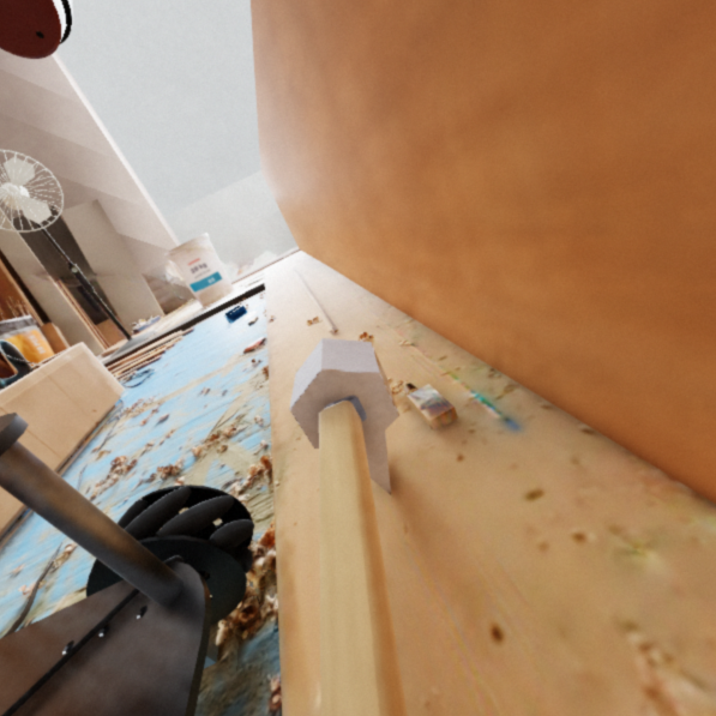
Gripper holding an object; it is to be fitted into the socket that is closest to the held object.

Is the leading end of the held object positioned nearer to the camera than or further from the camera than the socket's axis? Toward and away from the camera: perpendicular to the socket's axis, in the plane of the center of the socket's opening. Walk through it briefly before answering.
Leading end at [339, 414], socket at [345, 413]
Gap along the axis ≈ 3.8 mm
Pushed straight in, it lands at [339, 410]
Its miss has a component of 3.5 px nearer to the camera
Scale that way ≈ 1.46 px/mm
Offset = 3.5 / 1.46 = 2.4 mm
Answer: nearer
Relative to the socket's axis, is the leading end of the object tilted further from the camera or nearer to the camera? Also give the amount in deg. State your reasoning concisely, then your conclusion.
If it were straight, the object would be seen about 37° from end-on
It's seen about 40° from end-on
Its tail end leans 40 - 37 = 3° further from the camera, so its leading end points nearer to the camera
Answer: nearer, 3°
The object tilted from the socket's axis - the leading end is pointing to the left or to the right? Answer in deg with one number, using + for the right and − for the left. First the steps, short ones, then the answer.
Leading end at [339, 414]
50 mm back along its center line: [346, 492]
If it were straight, that would be at [344, 488]
The difference has a component of 2.2 px to the right
At about 2.44 px/mm, that's 2.2 / 2.44 = 0.9 mm
Its tail end leans asin(0.9 / 50) = 1° that way, so its leading end points to the left
Answer: -1
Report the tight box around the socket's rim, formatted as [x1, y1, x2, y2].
[321, 393, 368, 431]
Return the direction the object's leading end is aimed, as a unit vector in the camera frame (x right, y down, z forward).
[-0.09, -0.47, 0.88]
